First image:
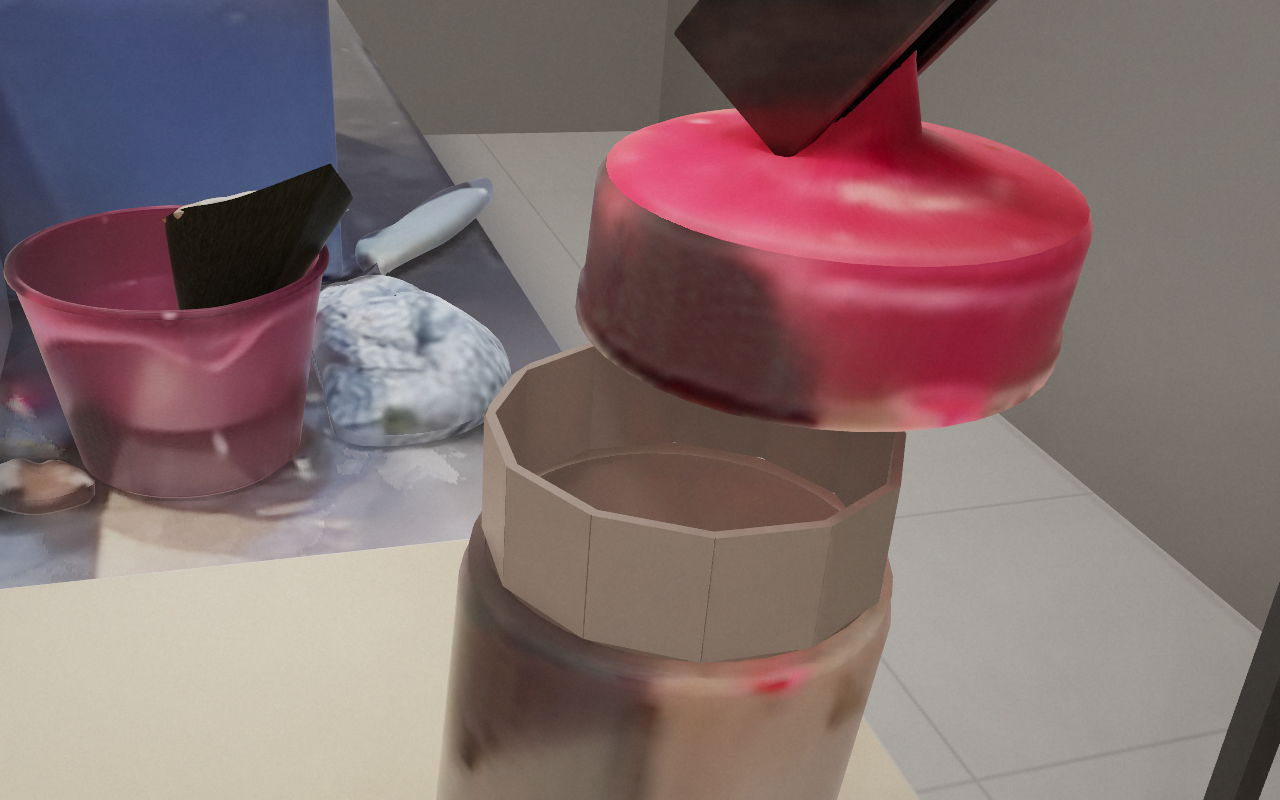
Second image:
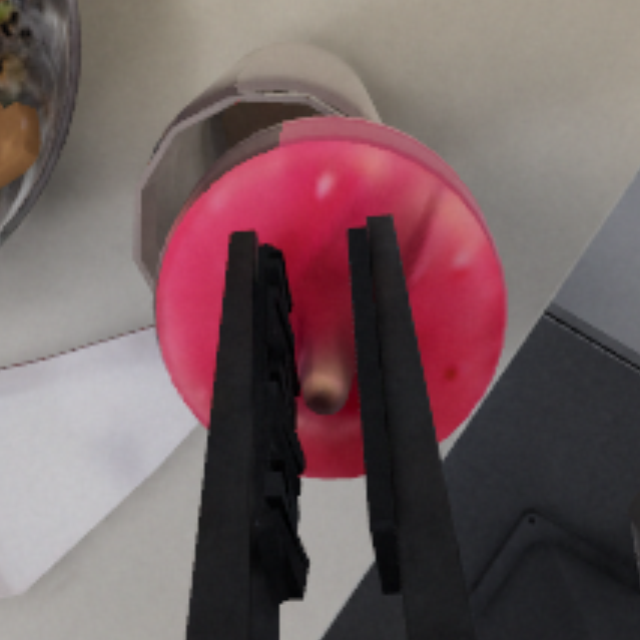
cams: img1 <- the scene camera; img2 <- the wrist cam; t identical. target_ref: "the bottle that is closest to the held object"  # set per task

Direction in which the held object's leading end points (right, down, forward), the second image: [0.04, -0.16, 0.99]
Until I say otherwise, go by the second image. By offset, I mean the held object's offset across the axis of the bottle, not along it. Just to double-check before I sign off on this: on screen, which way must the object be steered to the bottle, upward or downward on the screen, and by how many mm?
Upward, 7.3 mm
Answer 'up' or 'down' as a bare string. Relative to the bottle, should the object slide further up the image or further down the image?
up
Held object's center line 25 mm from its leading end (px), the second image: (325, 315)
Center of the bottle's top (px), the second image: (267, 230)
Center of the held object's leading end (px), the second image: (330, 281)
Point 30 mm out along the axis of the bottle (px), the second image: (255, 258)
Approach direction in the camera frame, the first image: [-0.07, 0.89, 0.45]
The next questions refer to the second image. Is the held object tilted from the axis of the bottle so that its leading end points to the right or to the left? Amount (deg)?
1.5° right
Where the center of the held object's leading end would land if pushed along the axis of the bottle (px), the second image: (331, 266)
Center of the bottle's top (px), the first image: (698, 422)
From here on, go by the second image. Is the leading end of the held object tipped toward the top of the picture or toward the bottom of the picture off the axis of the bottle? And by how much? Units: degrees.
0.3° up
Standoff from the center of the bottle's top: 14.0 mm
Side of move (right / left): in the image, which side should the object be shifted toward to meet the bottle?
Left
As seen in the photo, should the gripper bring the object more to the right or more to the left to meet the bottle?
It should bring it more to the left.
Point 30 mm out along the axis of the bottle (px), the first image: (721, 200)
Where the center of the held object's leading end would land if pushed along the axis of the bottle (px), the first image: (799, 412)
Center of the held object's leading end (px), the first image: (812, 315)
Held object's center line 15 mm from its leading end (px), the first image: (827, 204)
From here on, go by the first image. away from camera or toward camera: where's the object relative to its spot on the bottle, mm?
away from camera, 6.5 mm
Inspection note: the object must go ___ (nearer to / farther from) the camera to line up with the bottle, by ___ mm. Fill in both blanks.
Nearer to, 6.5 mm
